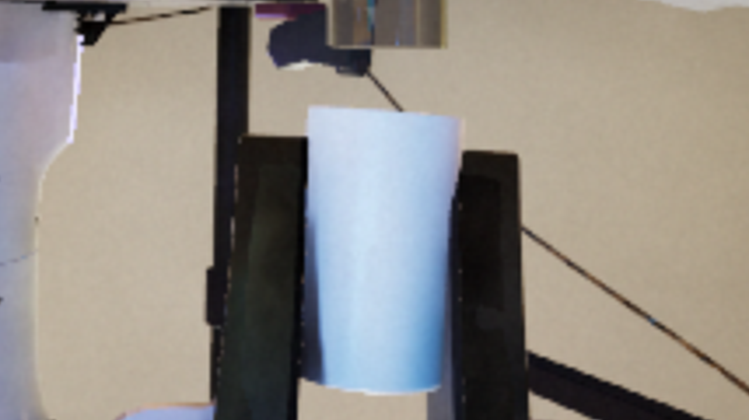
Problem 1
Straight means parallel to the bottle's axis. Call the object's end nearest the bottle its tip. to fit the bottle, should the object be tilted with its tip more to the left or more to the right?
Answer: left

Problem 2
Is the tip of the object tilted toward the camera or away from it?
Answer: away
